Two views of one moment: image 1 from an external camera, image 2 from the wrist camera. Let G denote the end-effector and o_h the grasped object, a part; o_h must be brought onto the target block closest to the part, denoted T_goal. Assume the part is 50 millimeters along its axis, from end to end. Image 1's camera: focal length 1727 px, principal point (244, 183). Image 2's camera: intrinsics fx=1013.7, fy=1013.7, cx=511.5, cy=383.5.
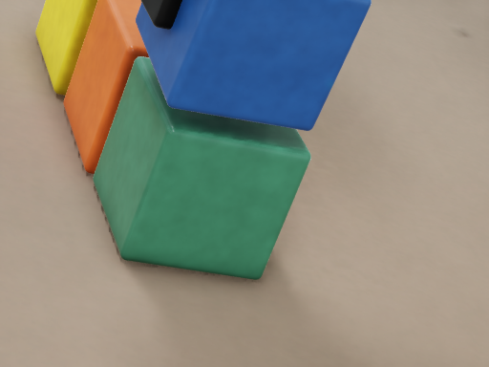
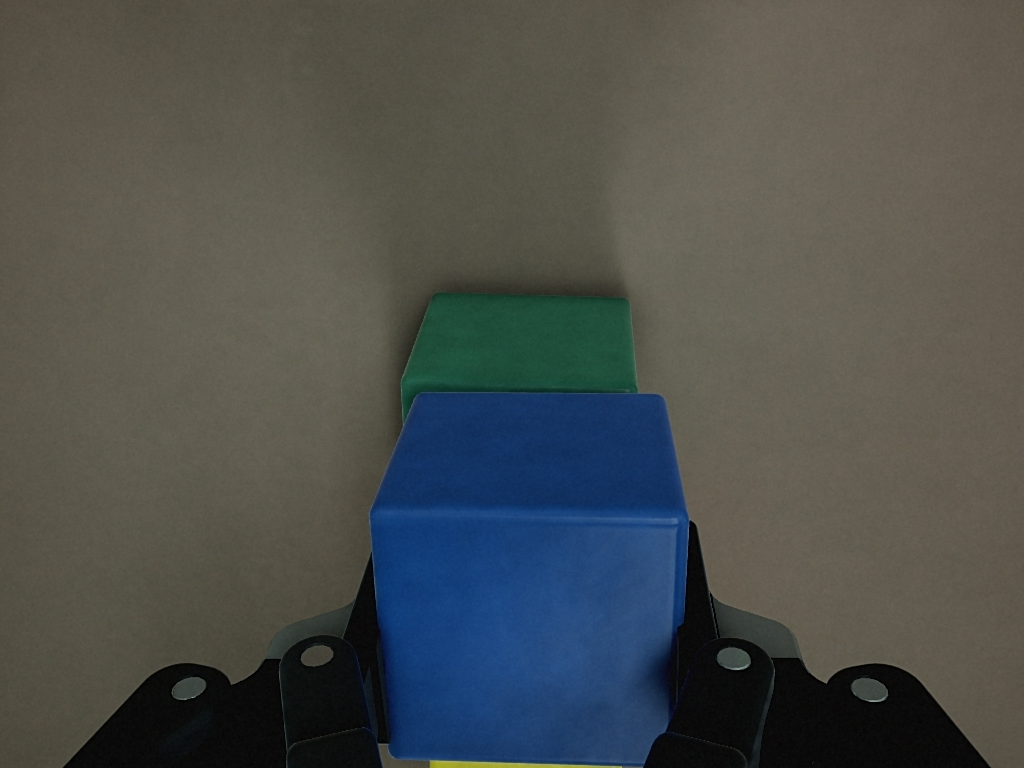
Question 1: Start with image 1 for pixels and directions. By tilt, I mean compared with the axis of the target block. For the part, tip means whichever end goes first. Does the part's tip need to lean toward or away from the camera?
It needs to lean toward the camera.
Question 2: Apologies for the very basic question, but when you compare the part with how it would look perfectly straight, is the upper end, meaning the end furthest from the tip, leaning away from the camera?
No
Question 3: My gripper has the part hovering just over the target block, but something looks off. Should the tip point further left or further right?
Further right.
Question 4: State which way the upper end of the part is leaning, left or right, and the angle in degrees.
Right, 2 degrees
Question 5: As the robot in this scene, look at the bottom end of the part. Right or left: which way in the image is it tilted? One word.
left
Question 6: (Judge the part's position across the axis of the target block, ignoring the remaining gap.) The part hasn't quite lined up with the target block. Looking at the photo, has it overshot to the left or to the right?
It has overshot to the left.
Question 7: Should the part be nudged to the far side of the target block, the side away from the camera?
Yes
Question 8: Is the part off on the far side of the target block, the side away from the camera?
No
